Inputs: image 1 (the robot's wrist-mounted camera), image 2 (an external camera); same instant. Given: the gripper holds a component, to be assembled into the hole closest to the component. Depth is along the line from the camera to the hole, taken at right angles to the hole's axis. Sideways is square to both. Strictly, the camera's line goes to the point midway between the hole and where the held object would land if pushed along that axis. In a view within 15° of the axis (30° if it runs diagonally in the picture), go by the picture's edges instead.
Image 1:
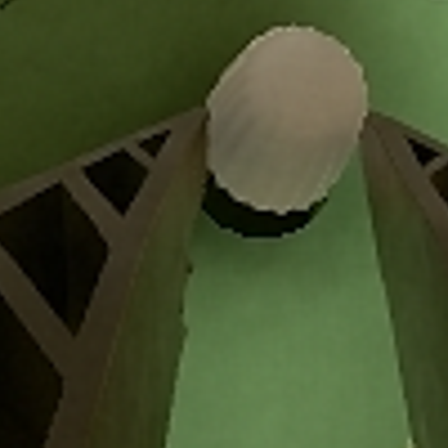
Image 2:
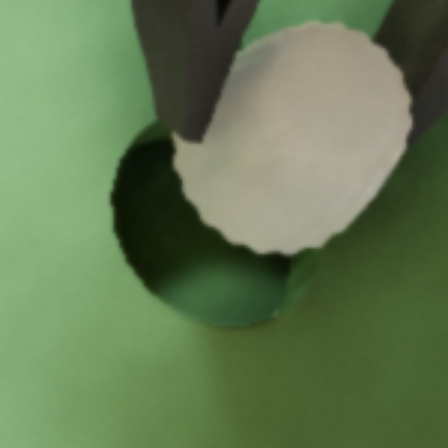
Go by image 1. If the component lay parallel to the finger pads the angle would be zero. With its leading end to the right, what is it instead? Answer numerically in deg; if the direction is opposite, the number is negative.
-14
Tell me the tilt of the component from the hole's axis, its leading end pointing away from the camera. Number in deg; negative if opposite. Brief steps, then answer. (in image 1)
If it were straight, the component would be seen about 26° from end-on
It's seen about 27° from end-on
Its tail end leans 27 - 26 = 1° further from the camera, so its leading end points nearer to the camera
So: -1
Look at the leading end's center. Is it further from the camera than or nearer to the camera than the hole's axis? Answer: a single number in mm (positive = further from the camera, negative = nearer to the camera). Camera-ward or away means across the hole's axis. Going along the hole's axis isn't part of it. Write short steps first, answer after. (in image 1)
Image 1: leading end at (272, 138), hole at (257, 157)
Image 2: leading end at (270, 154), hole at (221, 214)
Let g be the gap along the axis, d the offset away from image 1's camera, and s the offset to the right in image 1
s ≈ 0.3 mm
In image 1 it looks 2.5 mm out along the axis: 0.42 g + 0.91 d = 2.5
In image 2 it looks 5.6 mm out along the axis: 0.45 g - 0.83 d - 0.32 s = 5.6
Solving: g = 9.6 mm, d = -1.7 mm
So: -1.7
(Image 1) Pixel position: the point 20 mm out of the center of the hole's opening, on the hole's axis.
(303, 80)
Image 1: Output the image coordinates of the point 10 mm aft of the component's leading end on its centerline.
(297, 96)
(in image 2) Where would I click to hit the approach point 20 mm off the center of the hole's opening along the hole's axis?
(315, 132)
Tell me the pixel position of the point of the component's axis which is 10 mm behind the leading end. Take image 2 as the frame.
(318, 114)
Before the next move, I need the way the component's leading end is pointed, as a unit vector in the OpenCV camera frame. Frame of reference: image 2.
[-0.28, 0.23, 0.93]
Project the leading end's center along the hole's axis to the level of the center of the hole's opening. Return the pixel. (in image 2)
(226, 193)
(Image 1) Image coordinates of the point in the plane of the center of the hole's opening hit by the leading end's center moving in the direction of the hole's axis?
(252, 171)
